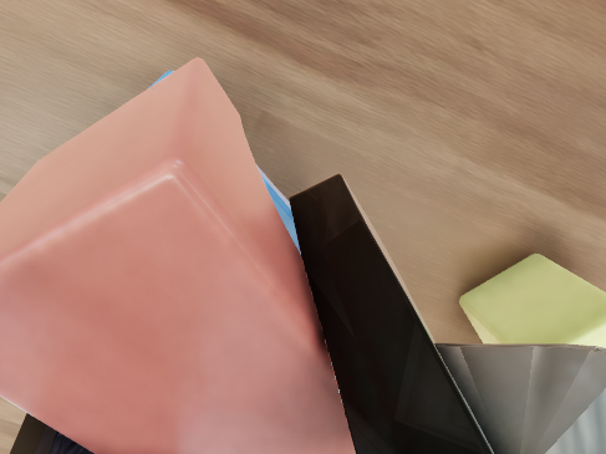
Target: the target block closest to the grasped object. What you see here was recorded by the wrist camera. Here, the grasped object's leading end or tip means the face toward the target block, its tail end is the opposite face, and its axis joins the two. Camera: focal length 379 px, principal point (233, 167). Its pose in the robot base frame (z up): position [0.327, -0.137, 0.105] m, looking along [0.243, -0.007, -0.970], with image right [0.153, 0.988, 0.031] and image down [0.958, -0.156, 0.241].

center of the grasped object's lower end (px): (228, 249)
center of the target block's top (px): (215, 225)
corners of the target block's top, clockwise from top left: (61, 162), (169, 66), (353, 281), (252, 355)
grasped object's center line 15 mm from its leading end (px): (229, 322)
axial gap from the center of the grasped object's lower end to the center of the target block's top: 15 mm
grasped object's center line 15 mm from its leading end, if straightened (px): (230, 299)
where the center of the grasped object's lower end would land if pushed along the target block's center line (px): (227, 216)
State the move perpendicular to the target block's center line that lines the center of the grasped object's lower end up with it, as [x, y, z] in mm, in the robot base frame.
[1.5, -2.8, 0.0]
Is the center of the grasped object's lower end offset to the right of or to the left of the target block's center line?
right
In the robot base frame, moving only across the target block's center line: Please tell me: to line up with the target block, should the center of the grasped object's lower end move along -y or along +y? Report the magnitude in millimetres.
3 mm -y
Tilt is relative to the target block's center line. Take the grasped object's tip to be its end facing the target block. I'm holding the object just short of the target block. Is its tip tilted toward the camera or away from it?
Toward the camera.
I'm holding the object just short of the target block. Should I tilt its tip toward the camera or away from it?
Away from the camera.
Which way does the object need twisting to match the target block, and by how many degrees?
Counterclockwise, 7.7°
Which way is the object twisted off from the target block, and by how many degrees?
Clockwise, 7.7°
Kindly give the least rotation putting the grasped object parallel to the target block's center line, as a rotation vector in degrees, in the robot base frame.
[-3, -15, 0]
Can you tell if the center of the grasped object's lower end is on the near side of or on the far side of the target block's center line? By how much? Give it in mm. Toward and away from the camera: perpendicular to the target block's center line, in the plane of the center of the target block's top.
2 mm to the near side
